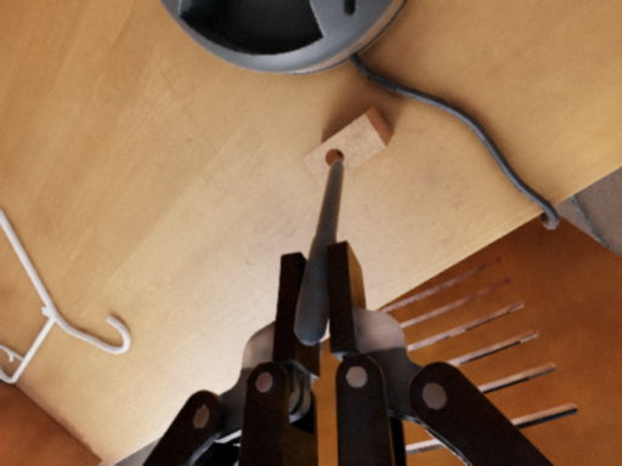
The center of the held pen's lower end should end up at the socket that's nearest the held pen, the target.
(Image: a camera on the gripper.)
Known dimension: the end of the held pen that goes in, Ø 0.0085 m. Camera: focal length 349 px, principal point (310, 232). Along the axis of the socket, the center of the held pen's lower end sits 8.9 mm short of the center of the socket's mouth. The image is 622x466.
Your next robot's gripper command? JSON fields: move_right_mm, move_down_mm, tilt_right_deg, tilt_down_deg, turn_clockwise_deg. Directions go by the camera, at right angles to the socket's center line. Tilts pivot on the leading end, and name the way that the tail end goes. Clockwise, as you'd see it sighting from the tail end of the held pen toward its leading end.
{"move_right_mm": -4.5, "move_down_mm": 1.3, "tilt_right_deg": -9, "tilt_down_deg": -7, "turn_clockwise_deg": 0}
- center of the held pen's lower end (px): (338, 159)
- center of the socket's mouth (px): (334, 158)
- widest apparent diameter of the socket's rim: 19 px
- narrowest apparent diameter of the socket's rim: 18 px
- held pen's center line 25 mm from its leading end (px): (335, 175)
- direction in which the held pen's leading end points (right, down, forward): [0.13, -0.53, 0.84]
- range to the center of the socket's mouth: 22.8 cm
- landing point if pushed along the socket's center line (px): (341, 156)
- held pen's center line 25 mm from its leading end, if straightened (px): (329, 169)
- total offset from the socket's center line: 4.7 mm
